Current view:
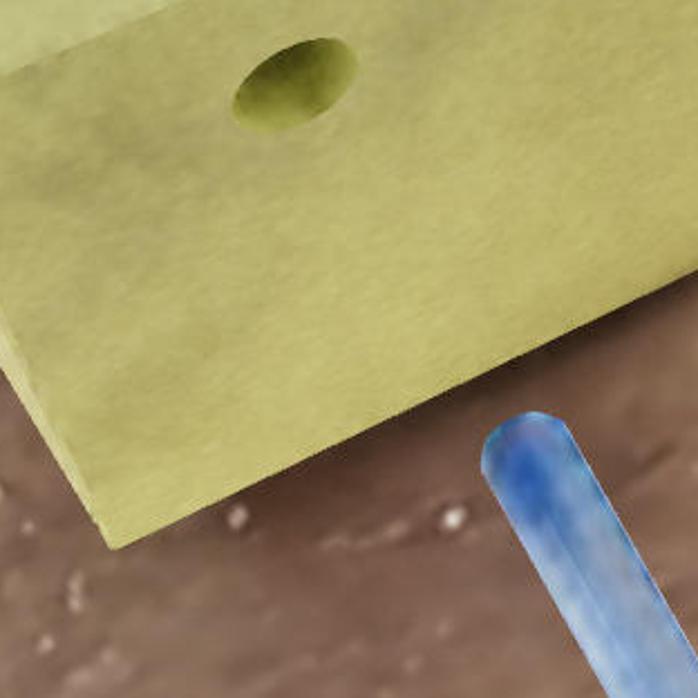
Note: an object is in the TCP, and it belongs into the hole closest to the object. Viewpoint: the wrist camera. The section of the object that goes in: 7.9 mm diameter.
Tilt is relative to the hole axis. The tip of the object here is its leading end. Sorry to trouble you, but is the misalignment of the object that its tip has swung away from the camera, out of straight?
Yes

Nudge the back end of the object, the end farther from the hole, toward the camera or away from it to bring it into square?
Away from it

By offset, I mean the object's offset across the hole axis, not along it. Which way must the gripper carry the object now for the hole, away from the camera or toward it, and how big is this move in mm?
Toward the camera, 3.5 mm.

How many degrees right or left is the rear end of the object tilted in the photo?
2° left.

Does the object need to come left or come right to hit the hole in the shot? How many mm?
Left, 0.8 mm
